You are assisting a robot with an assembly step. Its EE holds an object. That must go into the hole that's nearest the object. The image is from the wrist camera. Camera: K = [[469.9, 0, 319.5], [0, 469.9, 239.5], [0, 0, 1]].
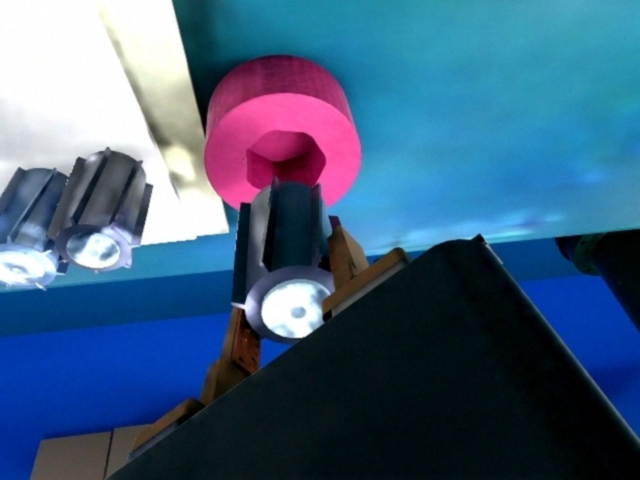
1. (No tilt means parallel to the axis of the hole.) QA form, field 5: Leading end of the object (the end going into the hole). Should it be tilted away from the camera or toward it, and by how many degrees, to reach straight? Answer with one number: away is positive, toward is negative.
-13°
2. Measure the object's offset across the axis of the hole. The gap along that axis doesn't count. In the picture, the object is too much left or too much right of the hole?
Too much left
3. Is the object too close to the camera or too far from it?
Too close
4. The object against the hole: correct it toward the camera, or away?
away
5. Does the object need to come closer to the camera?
No.
